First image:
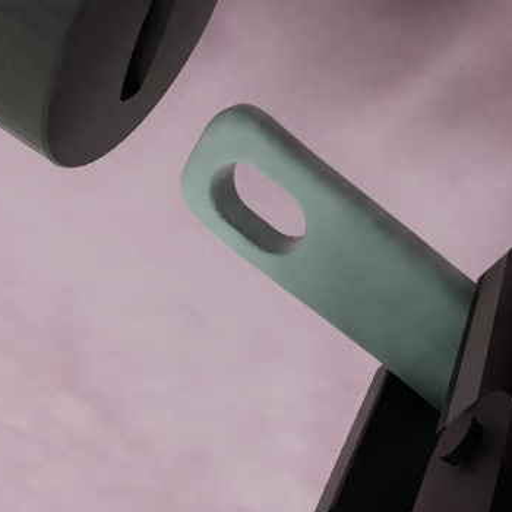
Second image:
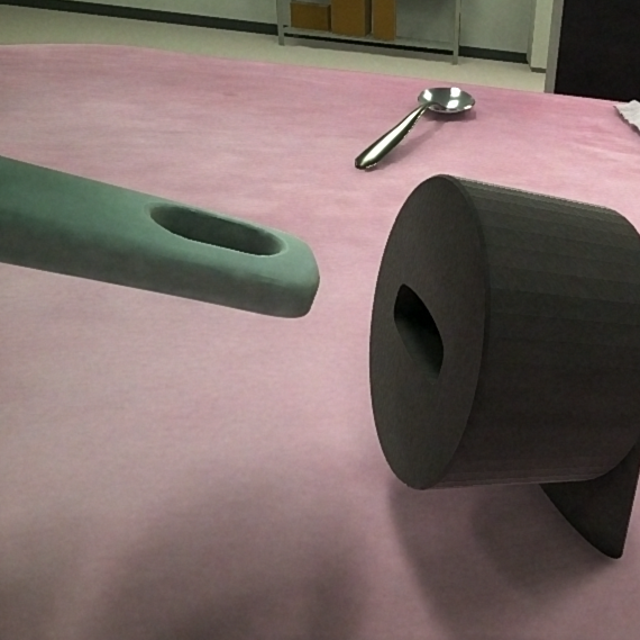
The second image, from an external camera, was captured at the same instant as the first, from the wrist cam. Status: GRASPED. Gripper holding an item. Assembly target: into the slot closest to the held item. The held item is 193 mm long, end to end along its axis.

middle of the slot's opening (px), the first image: [150, 37]
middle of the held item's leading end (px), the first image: [199, 146]
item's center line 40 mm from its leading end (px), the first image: [397, 304]
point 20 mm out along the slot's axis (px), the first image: [259, 111]
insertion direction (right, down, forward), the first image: [-0.83, -0.56, -0.05]
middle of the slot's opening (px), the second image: [416, 329]
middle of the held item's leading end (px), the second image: [311, 277]
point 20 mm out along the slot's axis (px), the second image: [279, 319]
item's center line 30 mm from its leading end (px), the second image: [76, 221]
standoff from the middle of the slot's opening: 14.5 mm
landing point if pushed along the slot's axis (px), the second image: [403, 287]
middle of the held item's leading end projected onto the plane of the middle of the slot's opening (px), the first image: [122, 95]

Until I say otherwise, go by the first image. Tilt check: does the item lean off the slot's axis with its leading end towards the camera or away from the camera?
away

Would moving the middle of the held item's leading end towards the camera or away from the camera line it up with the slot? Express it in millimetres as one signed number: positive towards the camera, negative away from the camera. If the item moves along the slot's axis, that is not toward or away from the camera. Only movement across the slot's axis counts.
3.0

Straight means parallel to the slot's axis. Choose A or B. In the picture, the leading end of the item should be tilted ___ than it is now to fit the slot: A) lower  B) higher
A

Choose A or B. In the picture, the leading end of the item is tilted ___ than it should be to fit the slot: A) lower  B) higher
B

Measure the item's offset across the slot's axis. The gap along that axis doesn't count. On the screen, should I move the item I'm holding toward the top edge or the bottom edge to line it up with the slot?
top

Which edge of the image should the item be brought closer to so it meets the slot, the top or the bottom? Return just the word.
top
